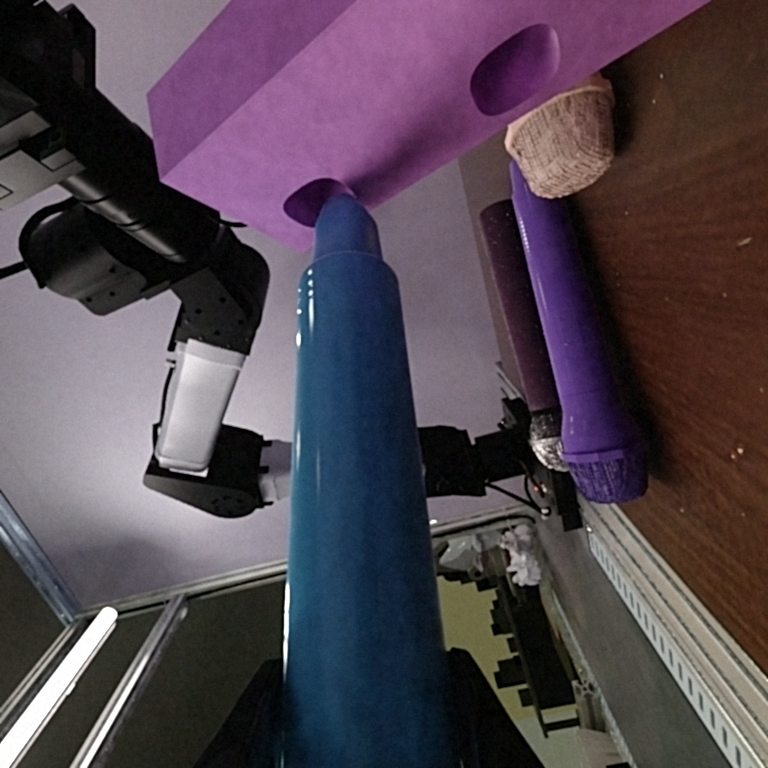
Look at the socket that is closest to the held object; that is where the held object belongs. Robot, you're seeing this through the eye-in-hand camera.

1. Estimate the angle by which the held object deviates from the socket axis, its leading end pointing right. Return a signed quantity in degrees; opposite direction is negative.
9
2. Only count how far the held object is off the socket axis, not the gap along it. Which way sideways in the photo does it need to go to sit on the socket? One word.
left
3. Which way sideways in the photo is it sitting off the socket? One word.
right
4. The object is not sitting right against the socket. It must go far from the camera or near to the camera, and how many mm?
Near to the camera, by 3 mm.
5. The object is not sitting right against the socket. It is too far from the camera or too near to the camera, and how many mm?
Too far from the camera, by 3 mm.
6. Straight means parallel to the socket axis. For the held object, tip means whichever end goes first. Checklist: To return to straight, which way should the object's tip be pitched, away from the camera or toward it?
The tip should be pitched 17° toward the camera.
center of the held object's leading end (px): [346, 212]
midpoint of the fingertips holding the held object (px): [370, 673]
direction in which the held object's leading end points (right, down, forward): [-0.07, -0.88, 0.47]
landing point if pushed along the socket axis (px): [343, 203]
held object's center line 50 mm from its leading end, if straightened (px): [379, 338]
